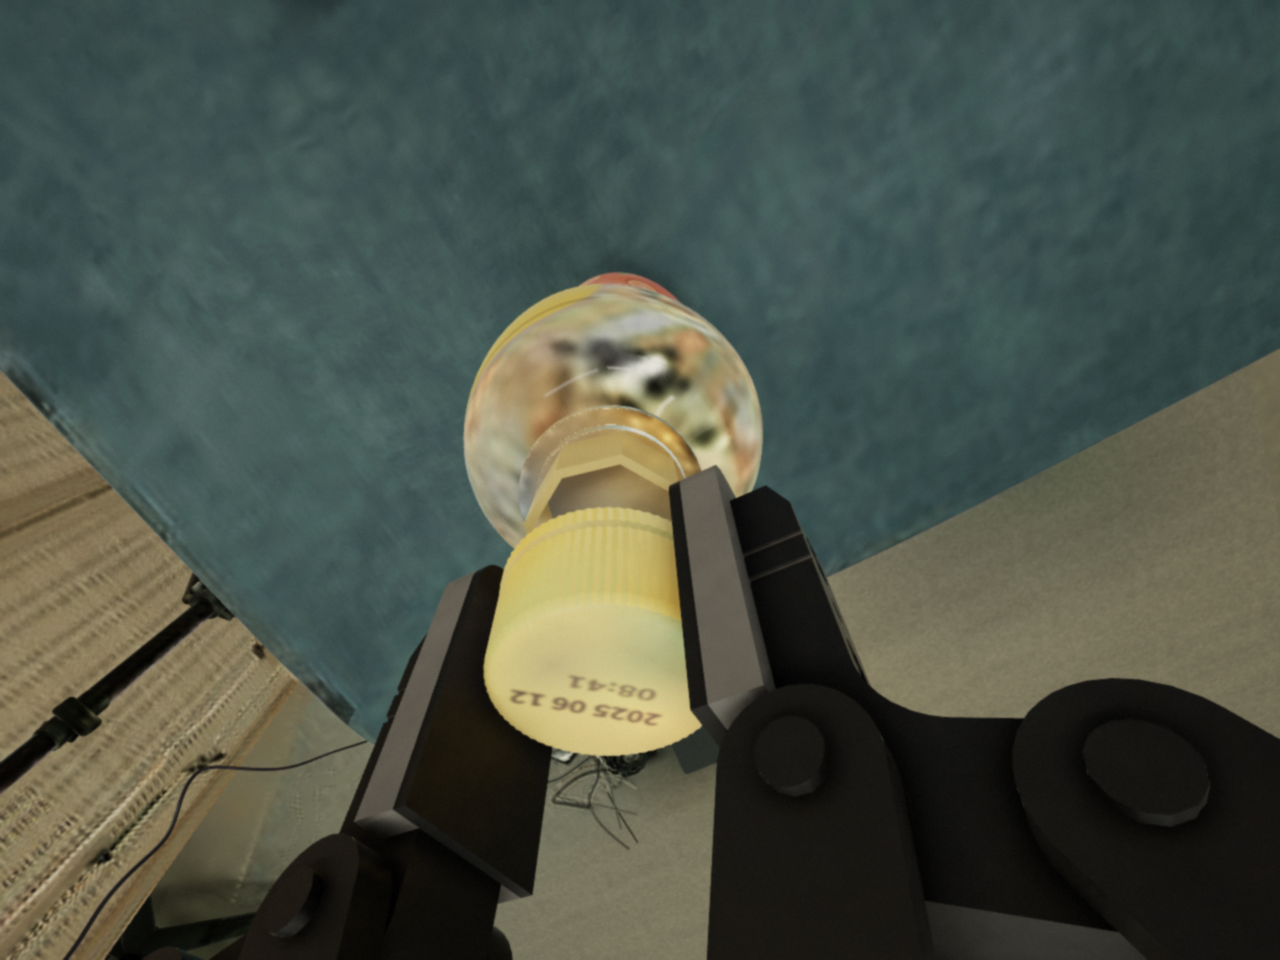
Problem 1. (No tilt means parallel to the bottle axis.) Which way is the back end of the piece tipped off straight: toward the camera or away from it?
The back end is tipped away from the camera.
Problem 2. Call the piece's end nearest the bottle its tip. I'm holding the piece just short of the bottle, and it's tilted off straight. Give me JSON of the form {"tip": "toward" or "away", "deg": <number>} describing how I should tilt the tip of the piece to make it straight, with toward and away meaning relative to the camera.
{"tip": "away", "deg": 14}
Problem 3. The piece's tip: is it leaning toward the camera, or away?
toward
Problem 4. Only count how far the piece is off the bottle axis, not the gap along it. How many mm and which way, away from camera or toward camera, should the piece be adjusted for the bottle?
6 mm toward the camera.
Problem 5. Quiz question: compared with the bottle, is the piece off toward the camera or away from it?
Away from it
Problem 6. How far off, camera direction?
6 mm too far from the camera.
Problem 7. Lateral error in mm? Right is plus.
1 mm
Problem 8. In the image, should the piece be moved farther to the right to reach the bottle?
No
